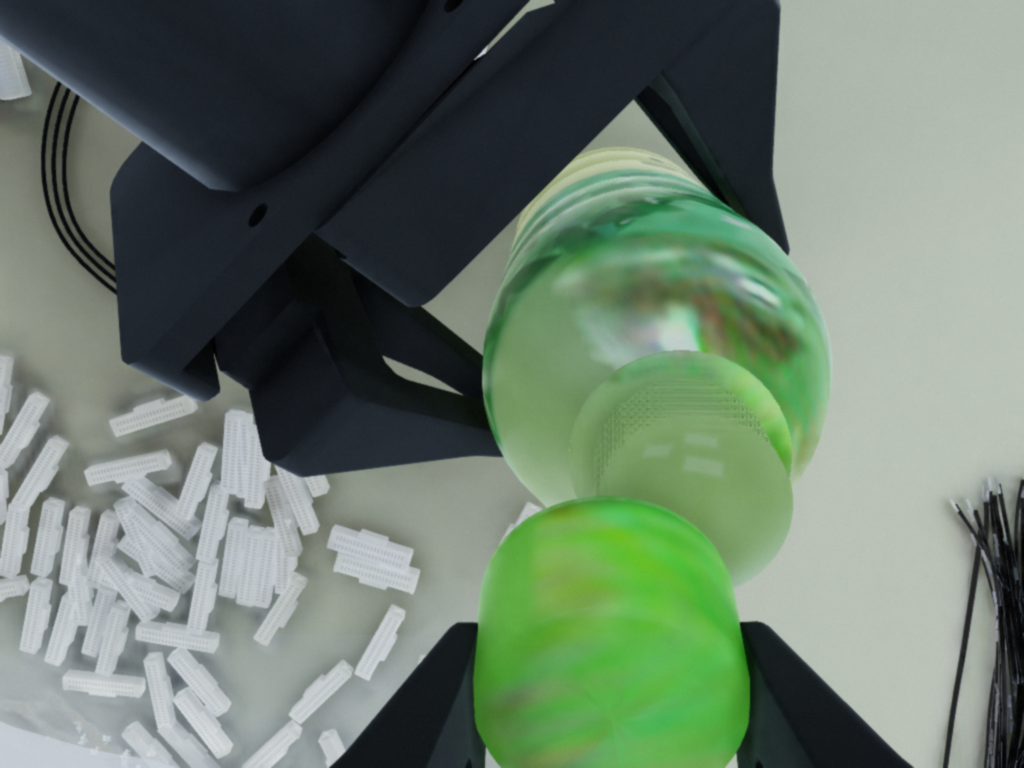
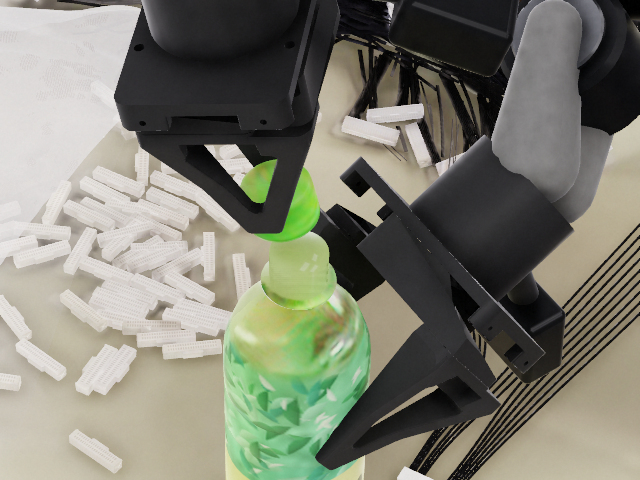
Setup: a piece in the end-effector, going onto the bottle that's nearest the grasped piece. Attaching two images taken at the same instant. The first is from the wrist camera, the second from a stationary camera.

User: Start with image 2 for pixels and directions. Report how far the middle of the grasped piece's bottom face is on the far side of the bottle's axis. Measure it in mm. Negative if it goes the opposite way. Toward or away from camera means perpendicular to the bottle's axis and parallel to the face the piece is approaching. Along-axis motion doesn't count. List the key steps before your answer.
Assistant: Image 2: leading end at (283, 216), bottle at (299, 251)
Image 1: leading end at (605, 598), bottle at (694, 509)
Let g be the gap along the axis, d the offset away from image 2's camera, and s the offset to the right in image 2
s ≈ -6.7 mm
In image 2 it looks 14.0 mm out along the axis: 0.67 g + 0.74 d = 14.0
In image 1 it looks -13.1 mm across the axis (right is positive): -0.99 d + 0.13 s = -13.1
Solving: g = 7.3 mm, d = 12.4 mm
Final answer: 12.4
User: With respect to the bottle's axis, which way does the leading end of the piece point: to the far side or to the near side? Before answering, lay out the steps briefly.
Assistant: Leading end at (283, 216)
10 mm back along its center line: (279, 198)
If it were straight, that would be at (284, 199)
The difference has a component of 0.5 px to the far side
At about 1.81 px/mm, that's 0.5 / 1.81 = 0.3 mm
Its rear end leans asin(0.3 / 10) = 2° that way, so its leading end points to the near side
Final answer: Near side
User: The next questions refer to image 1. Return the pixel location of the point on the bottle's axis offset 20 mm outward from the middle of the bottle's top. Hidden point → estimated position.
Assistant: (716, 584)
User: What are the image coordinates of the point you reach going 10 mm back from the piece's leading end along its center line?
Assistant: (607, 656)
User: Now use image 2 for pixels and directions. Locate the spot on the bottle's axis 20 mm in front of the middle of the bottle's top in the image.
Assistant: (300, 217)
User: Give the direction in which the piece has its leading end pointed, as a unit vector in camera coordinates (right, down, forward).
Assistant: [0.16, 0.69, 0.70]
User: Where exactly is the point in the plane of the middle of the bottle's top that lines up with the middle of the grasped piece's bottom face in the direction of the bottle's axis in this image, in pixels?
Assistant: (283, 228)
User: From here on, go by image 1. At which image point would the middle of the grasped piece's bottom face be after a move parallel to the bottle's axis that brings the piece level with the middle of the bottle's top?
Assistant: (603, 570)
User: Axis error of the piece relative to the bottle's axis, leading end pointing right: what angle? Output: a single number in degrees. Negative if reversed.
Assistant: 2
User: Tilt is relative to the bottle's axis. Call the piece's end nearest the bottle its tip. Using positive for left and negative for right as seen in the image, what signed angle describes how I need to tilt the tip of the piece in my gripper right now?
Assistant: 2°
